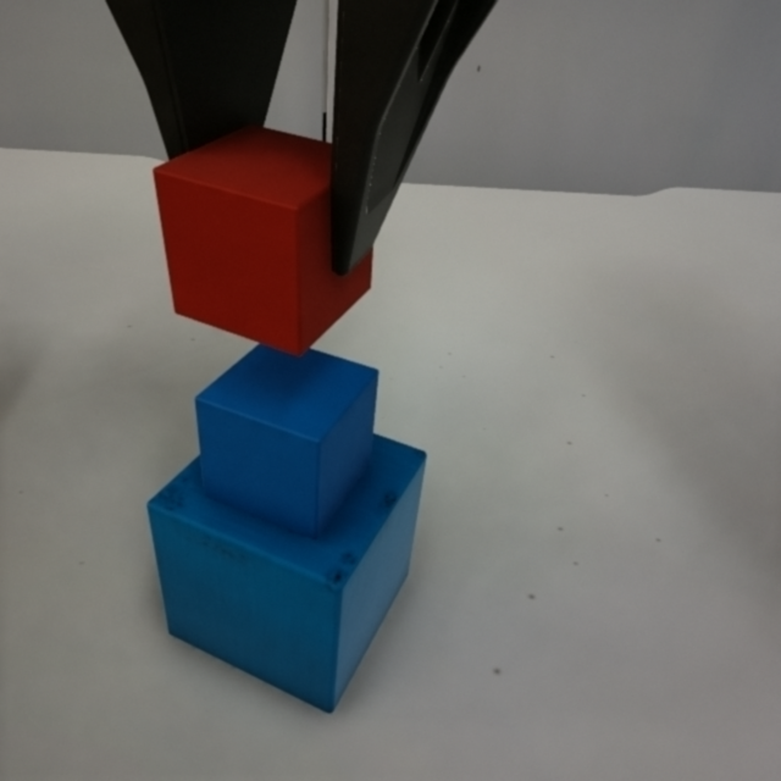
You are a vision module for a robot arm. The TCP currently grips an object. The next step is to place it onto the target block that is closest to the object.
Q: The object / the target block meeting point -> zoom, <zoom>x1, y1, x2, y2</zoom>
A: <zoom>40, 70, 470, 500</zoom>
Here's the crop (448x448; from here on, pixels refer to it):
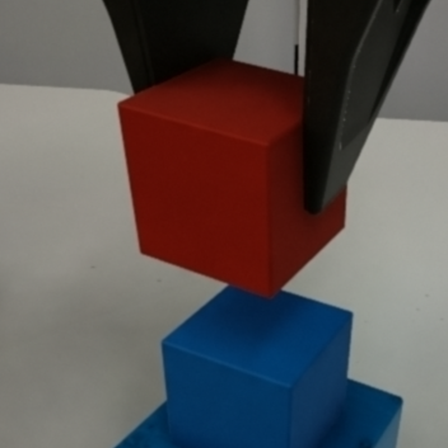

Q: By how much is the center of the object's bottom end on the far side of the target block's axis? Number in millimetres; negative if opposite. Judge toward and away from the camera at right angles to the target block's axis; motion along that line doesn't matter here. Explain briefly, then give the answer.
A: Lower end at [247, 240], target block at [261, 324]
Gap along the axis ≈ 18.4 mm
Pushed straight on, it lands at [248, 319]
Its miss has a component of 5.1 px away from the camera
Scale that way ≈ 2.7 px/mm
Offset = 5.1 / 2.7 = 1.9 mm
Answer: 1.9

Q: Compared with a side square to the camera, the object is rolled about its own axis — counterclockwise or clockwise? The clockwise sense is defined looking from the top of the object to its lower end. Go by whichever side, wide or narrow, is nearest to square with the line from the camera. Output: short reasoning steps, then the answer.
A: Across its lower end, its midline runs from [186, 221] to [311, 261]
Square to the camera, that would run from [171, 242] to [320, 239]
So it's rolled about 34° clockwise
Answer: clockwise

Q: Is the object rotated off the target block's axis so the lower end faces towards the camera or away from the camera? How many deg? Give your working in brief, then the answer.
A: If it were straight, the object would be seen about 62° from end-on
It's seen about 59° from end-on
Its top leans 62 - 59 = 3° towards the camera, so its lower end points away from the camera
Answer: away, 3°

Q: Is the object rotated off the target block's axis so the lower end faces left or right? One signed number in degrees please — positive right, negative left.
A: 1

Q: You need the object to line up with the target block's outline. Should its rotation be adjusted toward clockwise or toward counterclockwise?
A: It should be adjusted toward counterclockwise.

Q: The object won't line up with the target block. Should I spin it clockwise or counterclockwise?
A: Spin it 2° counterclockwise.

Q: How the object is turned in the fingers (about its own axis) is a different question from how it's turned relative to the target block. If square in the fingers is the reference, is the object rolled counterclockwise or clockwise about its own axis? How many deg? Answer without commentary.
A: clockwise, 2°
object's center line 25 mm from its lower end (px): [241, 115]
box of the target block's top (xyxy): [157, 274, 355, 386]
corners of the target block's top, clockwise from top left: [157, 340], [237, 274], [355, 310], [291, 386]
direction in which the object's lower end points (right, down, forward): [-0.07, 0.78, 0.62]
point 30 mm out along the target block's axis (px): [261, 189]
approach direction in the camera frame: [-0.08, 0.82, 0.57]
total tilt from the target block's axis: 4°
